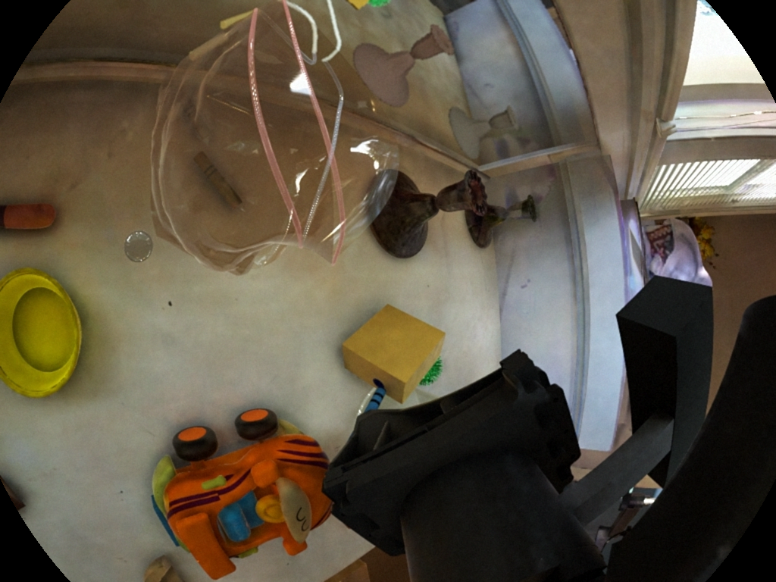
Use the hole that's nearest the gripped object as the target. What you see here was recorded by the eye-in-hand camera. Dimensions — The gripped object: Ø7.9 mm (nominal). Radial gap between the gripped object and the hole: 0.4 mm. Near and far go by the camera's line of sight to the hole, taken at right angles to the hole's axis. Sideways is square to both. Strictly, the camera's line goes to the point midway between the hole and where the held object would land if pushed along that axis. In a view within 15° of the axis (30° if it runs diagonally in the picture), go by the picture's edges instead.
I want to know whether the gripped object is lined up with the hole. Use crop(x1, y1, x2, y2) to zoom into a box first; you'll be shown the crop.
crop(330, 330, 430, 430)
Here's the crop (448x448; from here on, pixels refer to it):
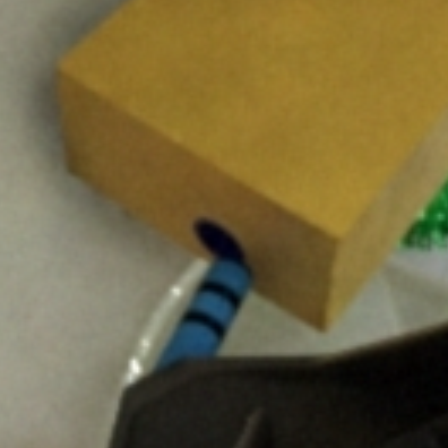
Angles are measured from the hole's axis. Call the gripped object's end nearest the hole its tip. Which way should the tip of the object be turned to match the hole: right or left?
Right
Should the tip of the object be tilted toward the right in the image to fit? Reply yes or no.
yes
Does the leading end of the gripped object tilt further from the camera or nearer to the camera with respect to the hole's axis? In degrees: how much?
14° further
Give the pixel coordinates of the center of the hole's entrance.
[219, 242]
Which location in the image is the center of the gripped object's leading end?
[233, 269]
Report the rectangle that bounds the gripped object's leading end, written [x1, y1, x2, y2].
[213, 254, 254, 285]
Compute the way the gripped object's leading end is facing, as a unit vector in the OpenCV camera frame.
[0.34, -0.44, 0.83]
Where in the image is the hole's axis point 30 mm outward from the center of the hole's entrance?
[106, 362]
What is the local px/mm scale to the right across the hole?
5.9
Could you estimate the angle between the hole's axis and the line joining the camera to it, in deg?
63
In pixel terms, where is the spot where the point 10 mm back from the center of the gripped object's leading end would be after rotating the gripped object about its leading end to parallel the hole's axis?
[198, 309]
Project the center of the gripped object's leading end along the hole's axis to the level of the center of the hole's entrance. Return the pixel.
[238, 264]
